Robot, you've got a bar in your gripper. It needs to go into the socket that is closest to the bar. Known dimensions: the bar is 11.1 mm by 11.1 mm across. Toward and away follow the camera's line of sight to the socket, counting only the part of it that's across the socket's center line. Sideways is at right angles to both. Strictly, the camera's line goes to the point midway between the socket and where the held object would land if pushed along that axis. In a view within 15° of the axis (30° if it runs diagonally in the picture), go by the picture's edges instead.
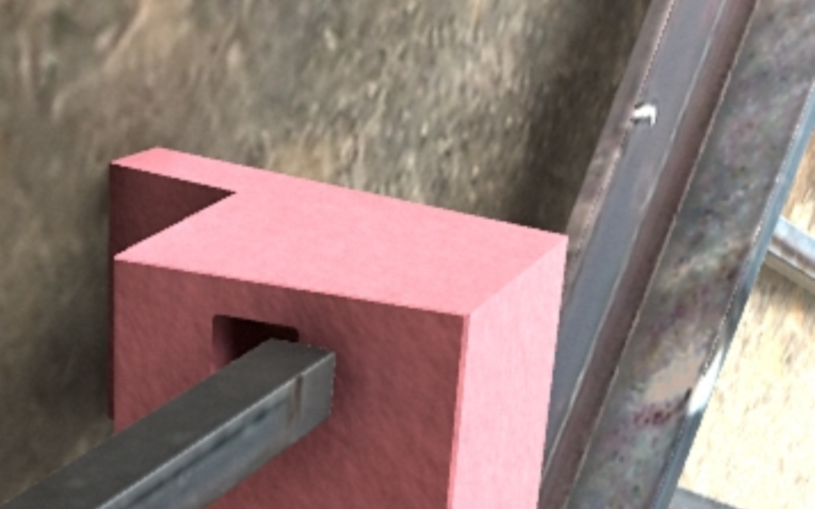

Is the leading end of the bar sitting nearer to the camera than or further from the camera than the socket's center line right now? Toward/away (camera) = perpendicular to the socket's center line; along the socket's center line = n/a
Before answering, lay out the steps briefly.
Leading end at (300, 377), socket at (253, 365)
Gap along the axis ≈ 1.7 mm
Pushed straight in, it lands at (305, 374)
Its miss has a component of 37.2 px nearer to the camera
Scale that way ≈ 5.63 px/mm
Offset = 37.2 / 5.63 = 6.6 mm
=> nearer
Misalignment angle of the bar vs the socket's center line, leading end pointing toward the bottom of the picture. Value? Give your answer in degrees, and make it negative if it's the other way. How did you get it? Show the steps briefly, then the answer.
Leading end at (300, 377)
30 mm back along its center line: (205, 441)
If it were straight, that would be at (207, 445)
The difference has a component of 4.4 px toward the top of the picture
At about 7.2 px/mm, that's 4.4 / 7.2 = 0.6 mm
Its back end leans asin(0.6 / 30) = 1° that way, so its leading end points toward the bottom of the picture
=> 1
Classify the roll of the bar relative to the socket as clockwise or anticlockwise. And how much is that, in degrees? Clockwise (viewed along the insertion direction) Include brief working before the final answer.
Across its leading end, its midline runs from (298, 411) to (303, 342)
Matched to the socket, that would run from (298, 411) to (302, 342)
So it's rolled about 1° clockwise
=> clockwise, 1°
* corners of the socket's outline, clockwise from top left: (212, 313), (299, 328), (294, 417), (210, 400)
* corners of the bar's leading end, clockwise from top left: (269, 336), (337, 349), (332, 418), (265, 404)
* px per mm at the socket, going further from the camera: 5.5
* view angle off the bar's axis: 31°
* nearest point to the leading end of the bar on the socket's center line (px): (248, 368)
